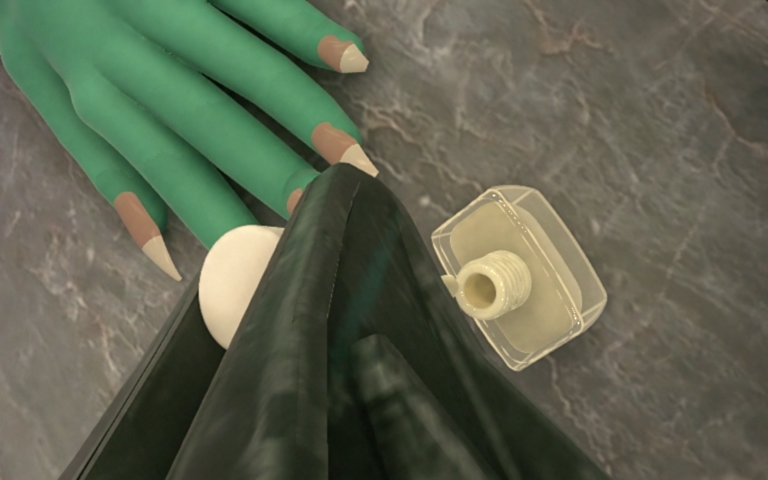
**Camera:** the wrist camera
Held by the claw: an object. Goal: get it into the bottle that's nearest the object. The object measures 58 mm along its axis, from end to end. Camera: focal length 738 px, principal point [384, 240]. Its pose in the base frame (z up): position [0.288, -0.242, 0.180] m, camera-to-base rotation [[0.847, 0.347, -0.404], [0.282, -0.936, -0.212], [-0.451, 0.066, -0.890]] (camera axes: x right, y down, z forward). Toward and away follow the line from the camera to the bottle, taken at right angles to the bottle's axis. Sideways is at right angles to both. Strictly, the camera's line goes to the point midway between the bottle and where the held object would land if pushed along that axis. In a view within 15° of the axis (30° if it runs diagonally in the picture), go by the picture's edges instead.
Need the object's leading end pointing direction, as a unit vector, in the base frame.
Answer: [0.10, -0.08, -0.99]

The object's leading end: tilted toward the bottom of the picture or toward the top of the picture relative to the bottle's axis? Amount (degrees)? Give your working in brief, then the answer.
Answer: Leading end at [455, 287]
50 mm back along its center line: [286, 290]
If it were straight, that would be at [308, 336]
The difference has a component of 51.5 px toward the top of the picture
At about 8.0 px/mm, that's 51.5 / 8.0 = 6.4 mm
Its tail end leans asin(6.4 / 50) = 7° that way, so its leading end points toward the bottom of the picture
Answer: 7° down

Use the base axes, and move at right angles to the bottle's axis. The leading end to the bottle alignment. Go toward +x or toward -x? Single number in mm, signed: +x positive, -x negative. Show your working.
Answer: Move toward the bottom of the picture ≈ 2.2 mm, along [0.65, -0.76, 0.00]
Move away from the viewer ≈ -1.3 mm, along [-0.76, -0.65, 0.00]
x: 2.2 × 0.65 + -1.3 × -0.76 = 2.4 mm
Answer: +2.4

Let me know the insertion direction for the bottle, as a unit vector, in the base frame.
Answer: [0.00, 0.00, -1.00]

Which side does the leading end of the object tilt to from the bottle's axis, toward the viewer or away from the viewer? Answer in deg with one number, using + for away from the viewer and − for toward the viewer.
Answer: -1

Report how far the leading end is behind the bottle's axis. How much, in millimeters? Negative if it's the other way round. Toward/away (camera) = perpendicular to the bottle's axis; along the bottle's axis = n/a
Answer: +1.3

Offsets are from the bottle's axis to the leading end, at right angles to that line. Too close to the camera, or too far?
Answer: Too far.

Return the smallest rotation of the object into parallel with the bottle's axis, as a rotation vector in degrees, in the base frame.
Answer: [5, 6, 0]
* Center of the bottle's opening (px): [479, 291]
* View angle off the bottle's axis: 21°
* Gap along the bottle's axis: 7.6 mm
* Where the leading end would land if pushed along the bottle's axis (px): [469, 282]
